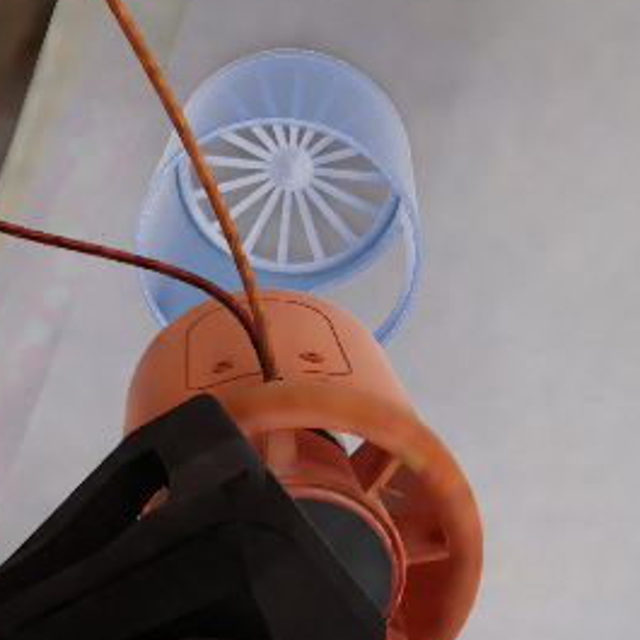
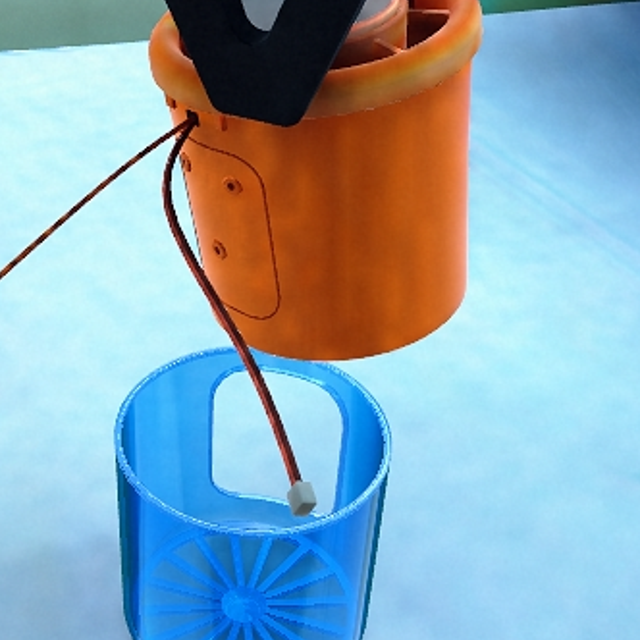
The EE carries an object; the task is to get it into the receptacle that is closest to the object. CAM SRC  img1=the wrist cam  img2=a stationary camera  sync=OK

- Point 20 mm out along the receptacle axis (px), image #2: (255, 356)
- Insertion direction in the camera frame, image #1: [0.03, -0.52, 0.85]
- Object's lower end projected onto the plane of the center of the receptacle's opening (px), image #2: (326, 405)
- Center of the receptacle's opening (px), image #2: (251, 432)
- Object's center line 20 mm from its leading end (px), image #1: (271, 464)

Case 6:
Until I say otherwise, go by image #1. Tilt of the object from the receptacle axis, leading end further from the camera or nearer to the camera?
Further
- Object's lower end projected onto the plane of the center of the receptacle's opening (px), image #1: (272, 341)

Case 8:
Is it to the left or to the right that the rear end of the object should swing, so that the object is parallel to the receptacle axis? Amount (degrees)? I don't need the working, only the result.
Left, 7 degrees

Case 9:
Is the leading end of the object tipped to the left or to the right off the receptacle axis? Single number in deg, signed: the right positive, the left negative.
-7

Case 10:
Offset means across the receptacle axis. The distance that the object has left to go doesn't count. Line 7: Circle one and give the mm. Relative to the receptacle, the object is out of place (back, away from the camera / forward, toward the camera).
Back, away from the camera, 18 mm

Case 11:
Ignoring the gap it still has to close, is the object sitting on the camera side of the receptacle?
No
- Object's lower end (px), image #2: (336, 287)
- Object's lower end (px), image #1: (262, 415)
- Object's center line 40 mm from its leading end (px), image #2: (318, 100)
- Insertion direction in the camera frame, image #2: [0.02, 0.81, 0.59]
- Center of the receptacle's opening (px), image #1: (278, 259)

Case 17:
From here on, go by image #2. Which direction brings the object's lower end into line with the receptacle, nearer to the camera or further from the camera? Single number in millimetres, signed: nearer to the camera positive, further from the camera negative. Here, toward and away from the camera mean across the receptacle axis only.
10

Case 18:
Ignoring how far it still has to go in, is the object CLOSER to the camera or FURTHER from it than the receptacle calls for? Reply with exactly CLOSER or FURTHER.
FURTHER
